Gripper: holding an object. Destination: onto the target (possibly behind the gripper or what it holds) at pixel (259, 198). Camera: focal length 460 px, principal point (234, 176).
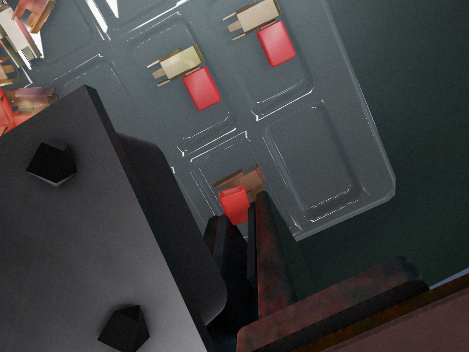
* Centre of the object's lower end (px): (236, 201)
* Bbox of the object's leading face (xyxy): [217, 182, 253, 219]
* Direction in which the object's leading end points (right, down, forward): [-0.09, -0.51, 0.85]
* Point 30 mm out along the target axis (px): (269, 243)
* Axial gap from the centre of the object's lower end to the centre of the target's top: 10 mm
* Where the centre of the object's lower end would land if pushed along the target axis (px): (234, 188)
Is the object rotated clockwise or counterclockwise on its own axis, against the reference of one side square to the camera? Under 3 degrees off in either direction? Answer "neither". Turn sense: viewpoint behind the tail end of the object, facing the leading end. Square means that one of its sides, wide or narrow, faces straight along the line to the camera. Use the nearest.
Counterclockwise
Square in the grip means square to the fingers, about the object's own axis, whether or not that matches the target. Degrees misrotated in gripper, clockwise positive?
+13°
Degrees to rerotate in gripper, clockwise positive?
-13°
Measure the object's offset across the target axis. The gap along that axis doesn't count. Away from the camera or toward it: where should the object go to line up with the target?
Away from it
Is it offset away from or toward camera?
Toward
